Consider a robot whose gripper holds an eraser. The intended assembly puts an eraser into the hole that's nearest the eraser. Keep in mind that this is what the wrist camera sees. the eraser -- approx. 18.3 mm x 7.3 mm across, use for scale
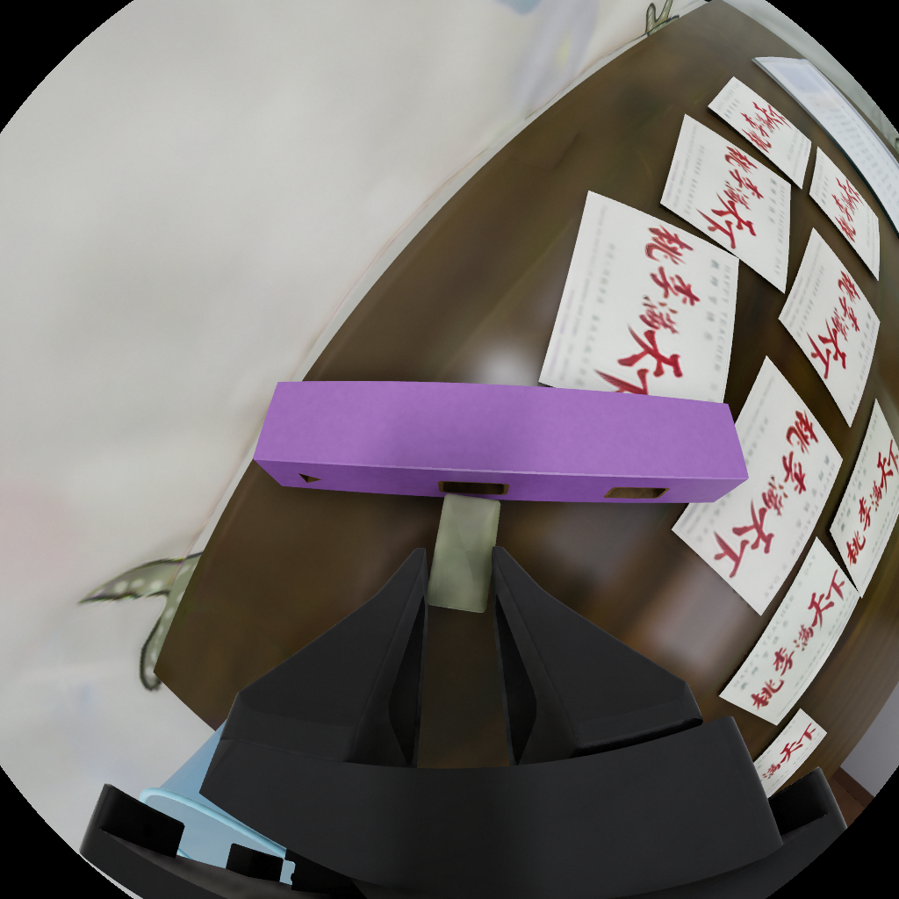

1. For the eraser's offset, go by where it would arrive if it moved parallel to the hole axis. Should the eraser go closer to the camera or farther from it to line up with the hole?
Closer
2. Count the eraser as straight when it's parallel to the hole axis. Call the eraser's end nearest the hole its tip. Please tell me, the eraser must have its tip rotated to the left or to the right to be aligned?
To the left.
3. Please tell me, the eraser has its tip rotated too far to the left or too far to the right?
Too far to the right.
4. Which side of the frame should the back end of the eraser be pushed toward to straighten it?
Right
